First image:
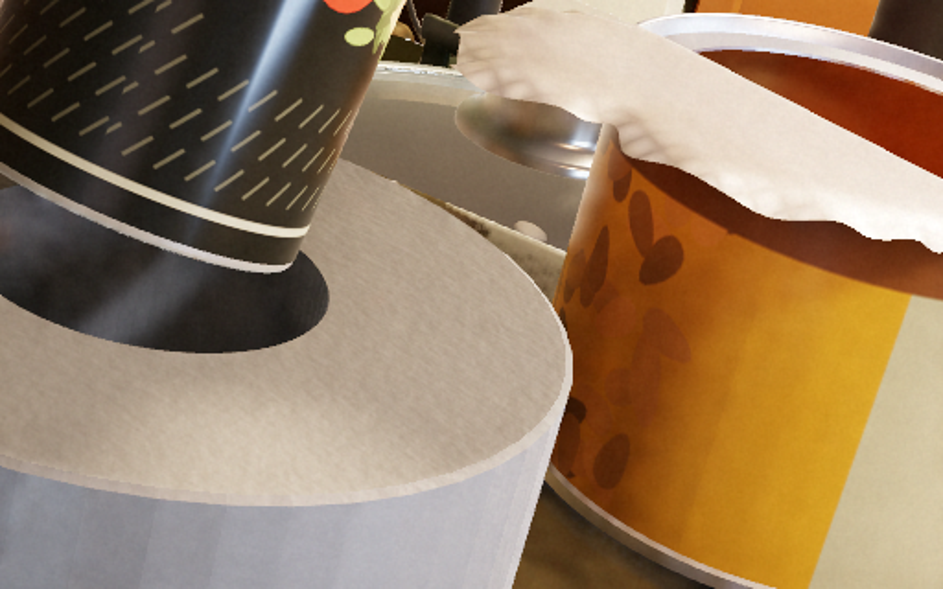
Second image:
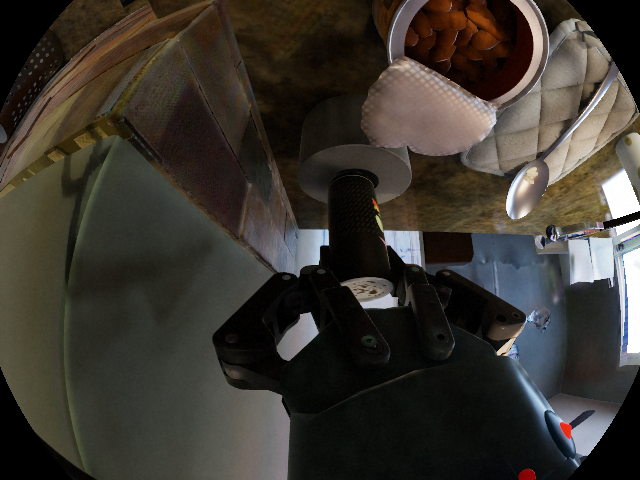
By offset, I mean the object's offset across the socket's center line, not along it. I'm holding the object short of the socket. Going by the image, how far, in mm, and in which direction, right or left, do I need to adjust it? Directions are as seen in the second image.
3.7 mm, right
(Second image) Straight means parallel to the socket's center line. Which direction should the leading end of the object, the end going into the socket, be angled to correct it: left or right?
right
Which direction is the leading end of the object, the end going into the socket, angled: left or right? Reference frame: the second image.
left
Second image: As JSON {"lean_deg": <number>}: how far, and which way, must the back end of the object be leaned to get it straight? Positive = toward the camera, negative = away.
{"lean_deg": -16}
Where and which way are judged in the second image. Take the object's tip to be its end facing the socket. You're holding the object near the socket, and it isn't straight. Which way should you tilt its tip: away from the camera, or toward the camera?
toward
